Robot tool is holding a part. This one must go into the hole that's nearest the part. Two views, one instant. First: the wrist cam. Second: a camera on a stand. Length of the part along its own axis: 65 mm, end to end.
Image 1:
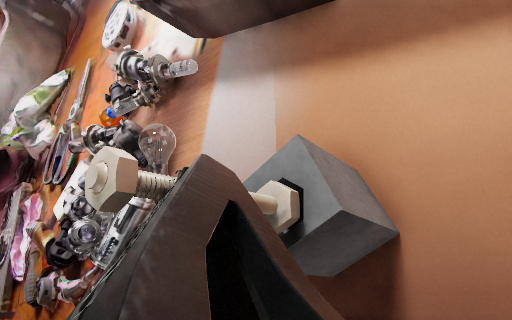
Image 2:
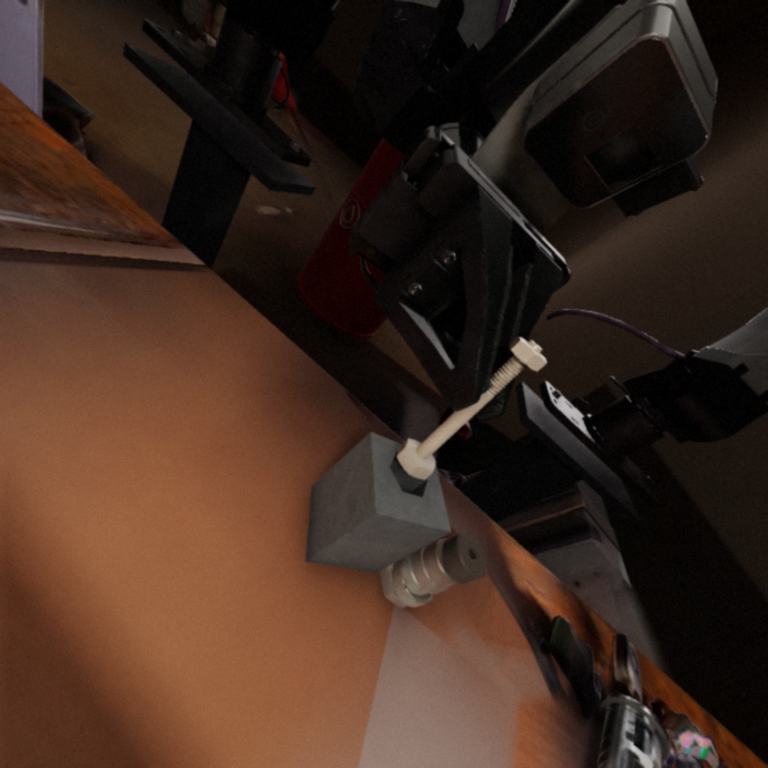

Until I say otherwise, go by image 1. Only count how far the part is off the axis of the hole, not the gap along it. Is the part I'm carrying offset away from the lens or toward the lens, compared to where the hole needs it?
It's offset toward the lens.

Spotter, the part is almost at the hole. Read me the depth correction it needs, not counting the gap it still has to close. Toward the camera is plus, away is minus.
-2.8 mm

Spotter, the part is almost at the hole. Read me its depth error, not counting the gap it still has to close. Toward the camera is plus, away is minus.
+2.8 mm

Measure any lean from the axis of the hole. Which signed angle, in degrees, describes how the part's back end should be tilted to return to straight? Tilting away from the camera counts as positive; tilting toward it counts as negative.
+5°

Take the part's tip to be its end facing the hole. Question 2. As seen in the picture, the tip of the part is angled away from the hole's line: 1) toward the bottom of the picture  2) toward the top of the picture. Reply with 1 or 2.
2
